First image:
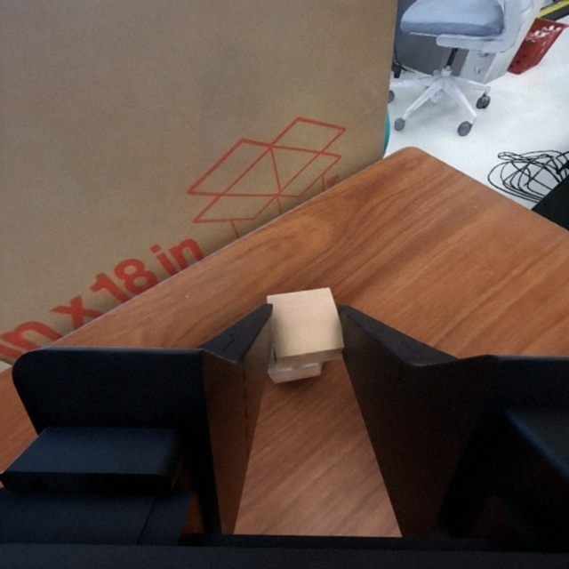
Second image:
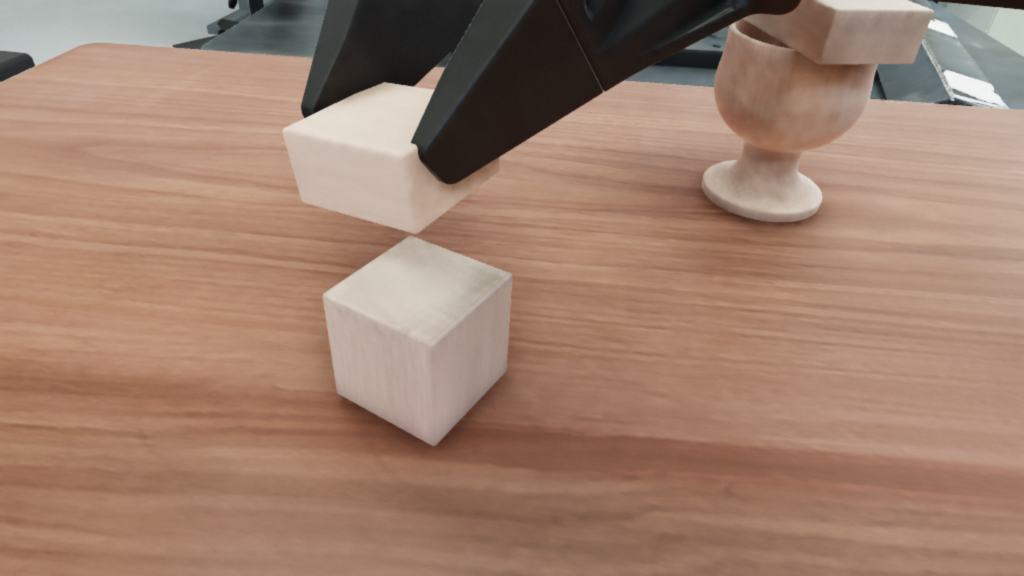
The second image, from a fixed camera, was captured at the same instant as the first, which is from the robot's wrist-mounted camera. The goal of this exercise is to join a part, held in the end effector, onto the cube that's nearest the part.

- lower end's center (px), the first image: [302, 334]
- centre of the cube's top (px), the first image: [290, 342]
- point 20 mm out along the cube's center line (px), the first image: [288, 329]
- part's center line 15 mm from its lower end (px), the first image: [305, 320]
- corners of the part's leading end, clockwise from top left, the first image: [267, 311], [324, 303], [341, 359], [276, 369]
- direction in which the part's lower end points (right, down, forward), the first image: [-0.02, 0.55, 0.83]
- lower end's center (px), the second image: [403, 186]
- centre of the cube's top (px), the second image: [420, 282]
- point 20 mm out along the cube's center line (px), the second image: [416, 198]
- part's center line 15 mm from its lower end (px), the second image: [390, 115]
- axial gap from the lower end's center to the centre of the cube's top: 19.3 mm
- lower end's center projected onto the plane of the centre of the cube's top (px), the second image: [408, 266]
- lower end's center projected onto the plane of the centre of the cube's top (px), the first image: [302, 346]
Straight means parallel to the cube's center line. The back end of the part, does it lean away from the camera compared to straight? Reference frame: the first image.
Yes
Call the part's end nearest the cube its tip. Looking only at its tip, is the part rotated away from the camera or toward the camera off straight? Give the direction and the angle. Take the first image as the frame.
Toward the camera, 3°
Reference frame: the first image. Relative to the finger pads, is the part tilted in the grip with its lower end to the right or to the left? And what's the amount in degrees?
0 degrees
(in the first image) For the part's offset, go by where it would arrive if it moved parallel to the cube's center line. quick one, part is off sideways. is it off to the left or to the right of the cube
to the right
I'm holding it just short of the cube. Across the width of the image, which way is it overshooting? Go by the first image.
To the right.
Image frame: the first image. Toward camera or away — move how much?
2.7 mm away from the camera.
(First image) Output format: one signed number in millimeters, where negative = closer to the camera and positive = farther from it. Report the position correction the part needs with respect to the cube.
2.7
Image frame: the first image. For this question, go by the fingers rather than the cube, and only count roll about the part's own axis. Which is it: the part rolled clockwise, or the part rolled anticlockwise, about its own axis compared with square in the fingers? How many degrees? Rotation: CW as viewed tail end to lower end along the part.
anticlockwise, 10 degrees
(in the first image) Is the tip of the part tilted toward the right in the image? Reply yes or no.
no
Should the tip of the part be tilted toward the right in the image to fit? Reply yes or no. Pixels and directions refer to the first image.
yes
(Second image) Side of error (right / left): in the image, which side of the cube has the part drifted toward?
Left
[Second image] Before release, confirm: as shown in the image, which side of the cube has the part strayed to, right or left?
Left
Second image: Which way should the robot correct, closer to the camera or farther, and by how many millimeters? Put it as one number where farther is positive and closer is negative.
-6.2 mm
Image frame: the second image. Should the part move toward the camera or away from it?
toward
